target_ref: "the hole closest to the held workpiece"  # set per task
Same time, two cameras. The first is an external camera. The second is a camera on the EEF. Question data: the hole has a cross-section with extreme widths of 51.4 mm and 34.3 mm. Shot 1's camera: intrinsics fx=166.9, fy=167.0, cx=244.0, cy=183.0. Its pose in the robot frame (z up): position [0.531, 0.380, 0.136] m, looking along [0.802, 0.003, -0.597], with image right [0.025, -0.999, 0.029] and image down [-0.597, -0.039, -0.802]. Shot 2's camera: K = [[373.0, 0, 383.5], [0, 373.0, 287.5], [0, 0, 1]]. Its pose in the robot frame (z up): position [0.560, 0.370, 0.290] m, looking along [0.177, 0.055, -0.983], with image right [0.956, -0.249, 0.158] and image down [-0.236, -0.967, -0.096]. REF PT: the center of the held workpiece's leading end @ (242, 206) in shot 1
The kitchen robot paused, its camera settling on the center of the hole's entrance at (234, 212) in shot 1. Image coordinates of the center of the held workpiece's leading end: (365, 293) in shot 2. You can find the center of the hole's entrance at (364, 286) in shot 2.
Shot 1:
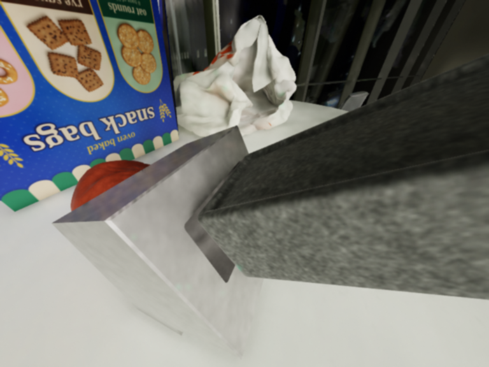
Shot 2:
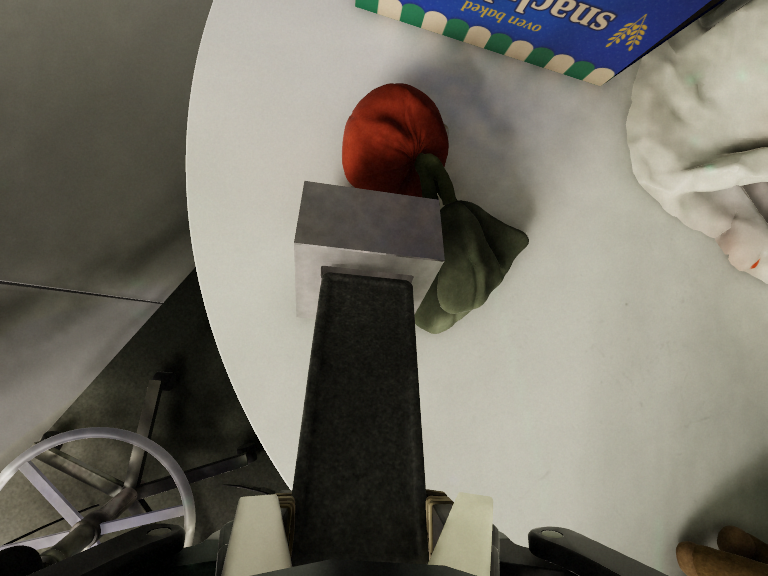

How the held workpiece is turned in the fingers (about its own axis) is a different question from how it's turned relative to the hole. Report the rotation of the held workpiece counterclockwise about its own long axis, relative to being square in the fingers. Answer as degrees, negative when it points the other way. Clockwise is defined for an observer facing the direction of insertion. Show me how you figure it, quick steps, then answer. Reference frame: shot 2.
Across its leading end, its midline runs from (324, 289) to (404, 297)
Square in the fingers, that would run from (324, 291) to (405, 294)
So it's rolled about 6° clockwise
Answer: -6

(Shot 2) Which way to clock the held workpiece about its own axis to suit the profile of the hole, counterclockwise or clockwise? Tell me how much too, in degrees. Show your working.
Across its leading end, its midline runs from (324, 289) to (404, 297)
Matched to the hole, that would run from (324, 288) to (404, 297)
So it's rolled about 1° counterclockwise
Answer: clockwise, 1°

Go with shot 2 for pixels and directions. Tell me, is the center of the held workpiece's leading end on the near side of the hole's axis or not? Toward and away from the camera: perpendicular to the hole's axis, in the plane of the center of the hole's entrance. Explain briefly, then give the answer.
Shot 2: leading end at (365, 293), hole at (364, 286)
Shot 1: leading end at (242, 206), hole at (234, 212)
Let g be the gap along the axis, d the offset away from shot 2's camera, and s the offset to the right in shot 2
s ≈ 0.4 mm
In shot 2 it looks 3.4 mm out along the axis: 0.85 g + 0.52 d = 3.4
In shot 1 it looks -2.5 mm across the axis (down is positive): 0.68 d - 0.73 s = -2.5
Solving: g = 6.0 mm, d = -3.2 mm
Answer: yes

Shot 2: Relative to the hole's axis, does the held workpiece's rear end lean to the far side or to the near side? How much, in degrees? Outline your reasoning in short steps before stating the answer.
Leading end at (365, 293)
50 mm back along its center line: (362, 375)
If it were straight, that would be at (361, 380)
The difference has a component of 4.5 px to the near side
At about 0.65 px/mm, that's 4.5 / 0.65 = 6.9 mm
Its rear end leans asin(6.9 / 50) = 8° that way, so its leading end points to the far side
Answer: near side, 8°

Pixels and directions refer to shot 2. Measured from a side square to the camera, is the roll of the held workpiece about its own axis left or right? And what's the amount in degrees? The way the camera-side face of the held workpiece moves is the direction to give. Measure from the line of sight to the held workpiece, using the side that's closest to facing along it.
right, 6°
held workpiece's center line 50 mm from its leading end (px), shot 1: (377, 179)
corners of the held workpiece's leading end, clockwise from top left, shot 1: (243, 155), (270, 200), (241, 274), (193, 217)
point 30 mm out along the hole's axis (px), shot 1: (297, 209)
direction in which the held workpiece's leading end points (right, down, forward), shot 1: [-0.79, 0.23, 0.56]
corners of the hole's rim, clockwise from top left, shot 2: (321, 265), (415, 275), (401, 305), (318, 297)
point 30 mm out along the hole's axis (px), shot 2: (362, 334)
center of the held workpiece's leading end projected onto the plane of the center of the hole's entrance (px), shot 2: (365, 283)
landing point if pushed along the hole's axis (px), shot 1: (232, 207)

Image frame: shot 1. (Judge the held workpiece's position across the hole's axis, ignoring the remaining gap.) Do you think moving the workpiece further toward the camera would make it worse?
Yes

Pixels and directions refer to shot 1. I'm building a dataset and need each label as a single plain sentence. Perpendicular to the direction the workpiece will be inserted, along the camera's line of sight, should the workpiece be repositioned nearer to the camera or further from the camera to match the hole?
It should be repositioned further from the camera.

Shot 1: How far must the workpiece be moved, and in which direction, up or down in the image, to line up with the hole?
2.6 mm down

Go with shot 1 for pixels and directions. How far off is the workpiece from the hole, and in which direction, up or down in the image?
2.6 mm up
